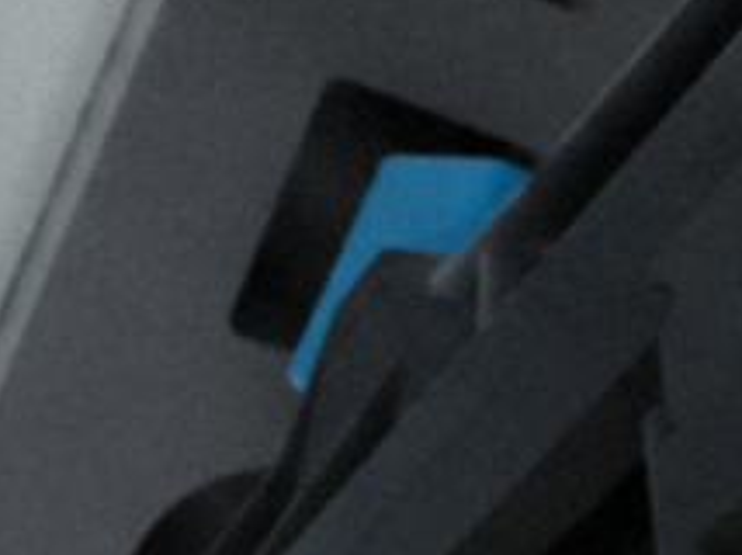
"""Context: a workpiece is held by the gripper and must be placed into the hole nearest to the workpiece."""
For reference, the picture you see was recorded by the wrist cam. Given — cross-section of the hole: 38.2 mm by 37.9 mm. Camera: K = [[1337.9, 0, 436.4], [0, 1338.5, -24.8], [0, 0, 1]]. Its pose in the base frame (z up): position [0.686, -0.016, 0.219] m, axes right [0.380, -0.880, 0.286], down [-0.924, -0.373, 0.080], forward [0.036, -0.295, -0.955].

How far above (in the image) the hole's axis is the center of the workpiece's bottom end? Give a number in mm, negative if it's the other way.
-7

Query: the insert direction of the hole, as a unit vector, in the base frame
[0.00, 0.00, -1.00]

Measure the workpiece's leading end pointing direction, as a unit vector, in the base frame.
[-0.21, -0.03, -0.98]

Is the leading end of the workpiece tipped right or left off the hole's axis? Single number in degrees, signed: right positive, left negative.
-3

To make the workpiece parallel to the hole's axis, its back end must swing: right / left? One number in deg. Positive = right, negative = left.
-3

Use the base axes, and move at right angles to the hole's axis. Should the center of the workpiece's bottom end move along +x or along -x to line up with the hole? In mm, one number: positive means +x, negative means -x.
+5

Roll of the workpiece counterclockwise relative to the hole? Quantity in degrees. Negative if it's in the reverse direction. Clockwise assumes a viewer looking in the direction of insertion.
-6

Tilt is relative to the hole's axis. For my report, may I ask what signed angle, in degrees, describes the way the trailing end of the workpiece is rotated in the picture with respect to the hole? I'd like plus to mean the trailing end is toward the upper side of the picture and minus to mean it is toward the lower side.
+12°

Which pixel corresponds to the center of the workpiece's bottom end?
(441, 312)

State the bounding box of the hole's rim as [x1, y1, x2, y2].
[223, 72, 567, 408]

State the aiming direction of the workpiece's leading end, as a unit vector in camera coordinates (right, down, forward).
[-0.33, 0.13, 0.93]

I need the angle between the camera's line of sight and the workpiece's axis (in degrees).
21°

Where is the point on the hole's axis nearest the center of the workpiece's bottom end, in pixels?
(421, 266)

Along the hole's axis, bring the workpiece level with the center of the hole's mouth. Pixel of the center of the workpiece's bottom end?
(420, 288)

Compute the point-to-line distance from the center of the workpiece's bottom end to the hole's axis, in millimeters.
7 mm
